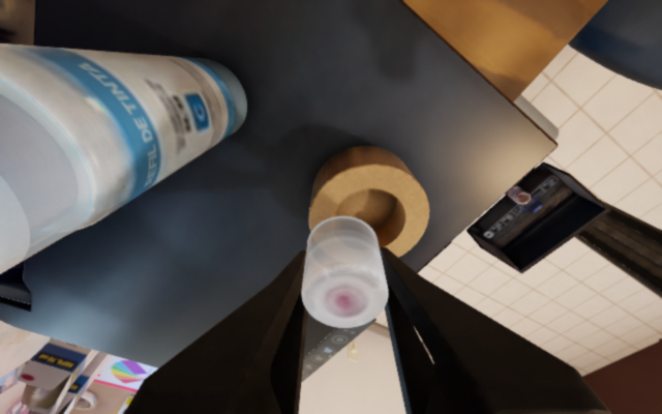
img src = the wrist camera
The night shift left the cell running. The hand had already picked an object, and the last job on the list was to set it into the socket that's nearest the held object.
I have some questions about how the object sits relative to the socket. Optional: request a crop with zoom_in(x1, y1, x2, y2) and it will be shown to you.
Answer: zoom_in(230, 140, 440, 350)
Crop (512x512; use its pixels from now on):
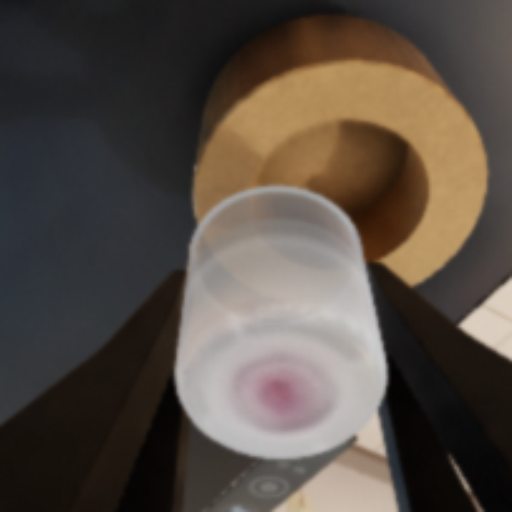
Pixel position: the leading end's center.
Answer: [275, 260]
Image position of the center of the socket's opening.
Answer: [338, 200]
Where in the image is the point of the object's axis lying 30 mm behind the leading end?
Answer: [280, 369]
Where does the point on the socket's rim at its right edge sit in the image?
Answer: [429, 187]
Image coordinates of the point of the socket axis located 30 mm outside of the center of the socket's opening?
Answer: [361, 294]
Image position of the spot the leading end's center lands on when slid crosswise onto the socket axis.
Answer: [347, 237]
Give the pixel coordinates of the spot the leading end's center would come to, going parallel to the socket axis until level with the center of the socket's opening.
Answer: [273, 222]
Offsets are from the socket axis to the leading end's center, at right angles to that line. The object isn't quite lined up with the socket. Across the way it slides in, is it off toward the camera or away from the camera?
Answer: away
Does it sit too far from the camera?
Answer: Yes.
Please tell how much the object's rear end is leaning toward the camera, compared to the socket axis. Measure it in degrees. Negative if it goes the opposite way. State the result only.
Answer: 4.1
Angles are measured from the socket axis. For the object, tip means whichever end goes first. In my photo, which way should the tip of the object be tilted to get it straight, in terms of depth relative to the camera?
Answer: Toward the camera
